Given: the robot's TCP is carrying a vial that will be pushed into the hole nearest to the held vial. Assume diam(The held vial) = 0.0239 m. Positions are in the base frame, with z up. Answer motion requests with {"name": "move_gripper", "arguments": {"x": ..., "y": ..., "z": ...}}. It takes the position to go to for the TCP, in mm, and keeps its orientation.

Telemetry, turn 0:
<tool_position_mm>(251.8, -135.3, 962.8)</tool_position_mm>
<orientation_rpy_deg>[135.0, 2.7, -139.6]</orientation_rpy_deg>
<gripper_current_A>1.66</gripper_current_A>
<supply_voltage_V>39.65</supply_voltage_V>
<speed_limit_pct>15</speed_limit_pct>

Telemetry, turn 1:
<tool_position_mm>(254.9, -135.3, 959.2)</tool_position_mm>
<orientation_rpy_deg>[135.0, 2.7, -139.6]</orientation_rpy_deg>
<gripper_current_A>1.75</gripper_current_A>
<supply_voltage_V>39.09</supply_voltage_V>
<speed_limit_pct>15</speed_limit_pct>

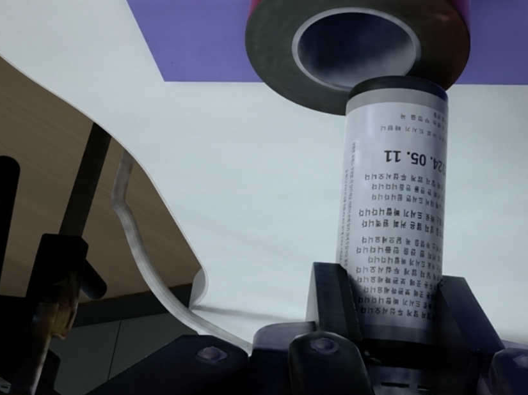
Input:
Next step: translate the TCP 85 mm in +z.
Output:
{"name": "move_gripper", "arguments": {"x": 254.9, "y": -135.3, "z": 1044.2}}

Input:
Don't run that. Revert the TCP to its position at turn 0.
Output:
{"name": "move_gripper", "arguments": {"x": 251.8, "y": -135.3, "z": 962.8}}

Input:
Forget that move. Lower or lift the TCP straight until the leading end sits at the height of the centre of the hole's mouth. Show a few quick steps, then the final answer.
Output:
Now at (254.9, -135.3, 959.2)
Move by (0.0, 0.0, -4.9)
x: 254.9 + 0.0 = 254.9
y: -135.3 + 0.0 = -135.3
z: 959.2 - 4.9 = 954.3
Final answer: {"name": "move_gripper", "arguments": {"x": 254.9, "y": -135.3, "z": 954.3}}
